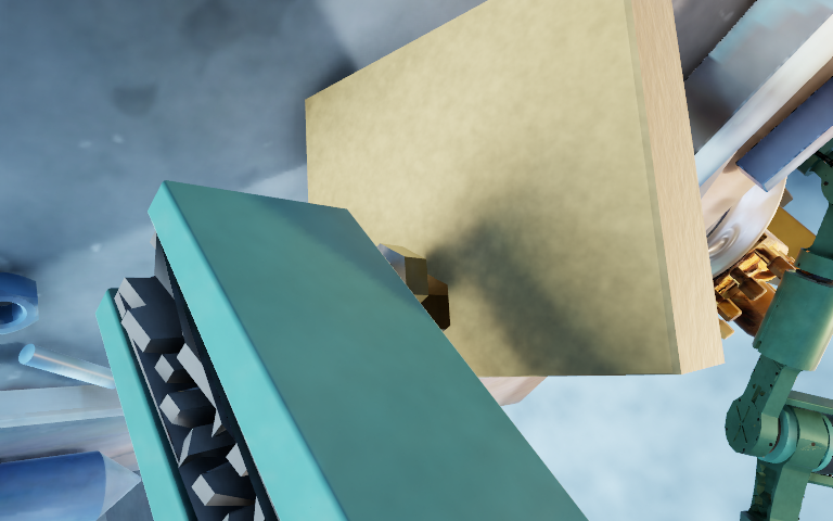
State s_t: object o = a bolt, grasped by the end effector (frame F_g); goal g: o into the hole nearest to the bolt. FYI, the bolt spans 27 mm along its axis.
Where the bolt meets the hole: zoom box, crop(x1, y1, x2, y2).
crop(300, 170, 550, 420)
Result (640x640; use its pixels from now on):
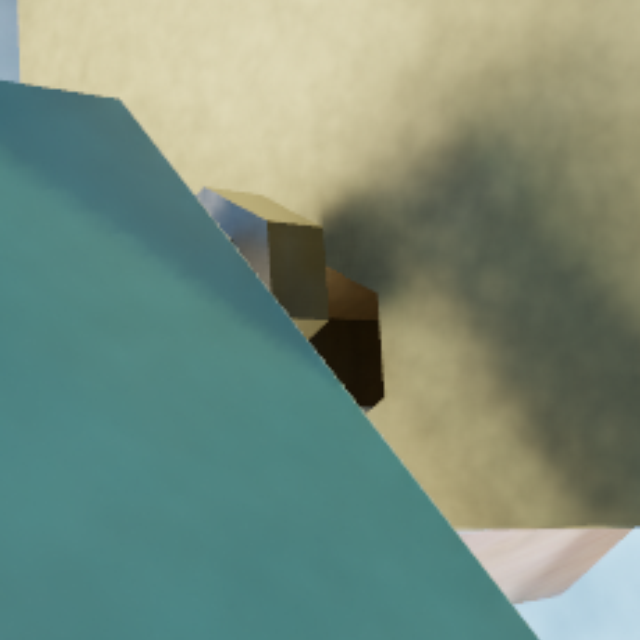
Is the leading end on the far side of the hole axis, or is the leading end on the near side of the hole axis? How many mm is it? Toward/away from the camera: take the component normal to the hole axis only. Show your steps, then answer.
Leading end at [266, 283], hole at [310, 353]
Gap along the axis ≈ 7.1 mm
Pushed straight in, it lands at [338, 288]
Its miss has a component of 24.8 px to the near side
Scale that way ≈ 11.62 px/mm
Offset = 24.8 / 11.62 = 2.1 mm
So: Near side, 2.1 mm
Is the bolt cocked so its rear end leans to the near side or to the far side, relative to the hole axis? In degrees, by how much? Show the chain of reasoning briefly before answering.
Leading end at [266, 283]
10 mm back along its center line: [146, 275]
If it were straight, that would be at [146, 274]
The difference has a component of 0.0 px to the far side
At about 12.09 px/mm, that's 0.0 / 12.09 = 0.0 mm
Its rear end leans asin(0.0 / 10) = 0° that way
So: 0 degrees
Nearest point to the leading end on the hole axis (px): [237, 352]
